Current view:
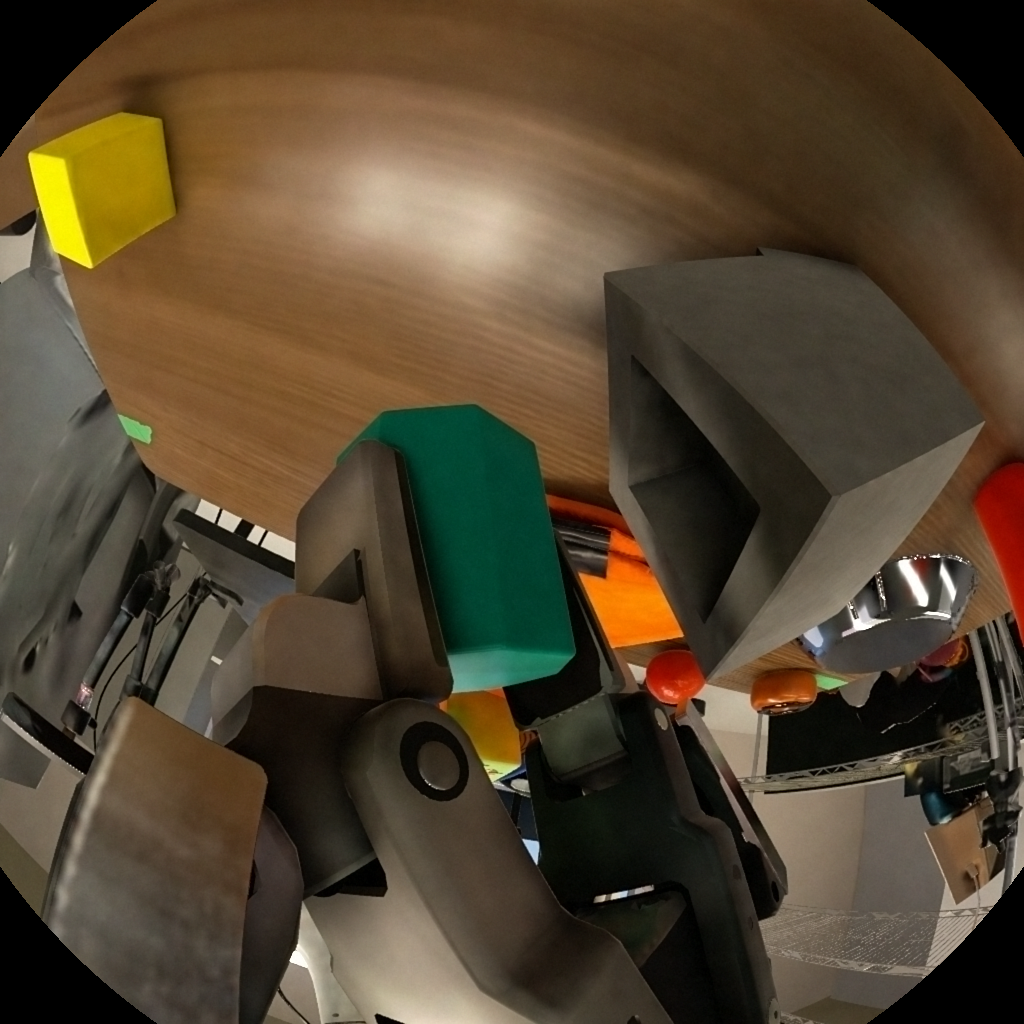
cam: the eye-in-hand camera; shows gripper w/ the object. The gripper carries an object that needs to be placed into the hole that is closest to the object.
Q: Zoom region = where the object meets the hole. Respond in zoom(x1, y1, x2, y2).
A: zoom(350, 160, 960, 770)
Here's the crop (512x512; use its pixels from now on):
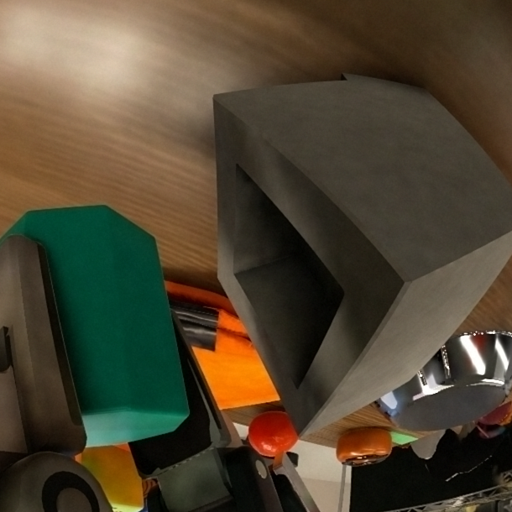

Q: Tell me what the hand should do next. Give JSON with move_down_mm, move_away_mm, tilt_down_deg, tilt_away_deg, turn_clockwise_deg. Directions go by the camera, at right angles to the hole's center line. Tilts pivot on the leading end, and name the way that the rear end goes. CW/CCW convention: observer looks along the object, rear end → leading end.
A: {"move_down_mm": -3.6, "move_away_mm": 0.2, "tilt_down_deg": 12, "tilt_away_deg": 6, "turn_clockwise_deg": -10}

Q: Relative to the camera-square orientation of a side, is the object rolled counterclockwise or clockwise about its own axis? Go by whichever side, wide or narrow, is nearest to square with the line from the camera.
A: Counterclockwise
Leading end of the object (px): x=166, y=331
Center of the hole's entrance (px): x=272, y=279
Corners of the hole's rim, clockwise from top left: x=235, y=161, x=345, y=292, x=297, y=390, x=232, y=272
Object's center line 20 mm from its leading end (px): x=71, y=340
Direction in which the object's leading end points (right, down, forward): [0.99, -0.08, 0.12]
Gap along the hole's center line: 26.6 mm
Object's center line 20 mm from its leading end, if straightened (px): x=76, y=359
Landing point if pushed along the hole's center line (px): x=277, y=294
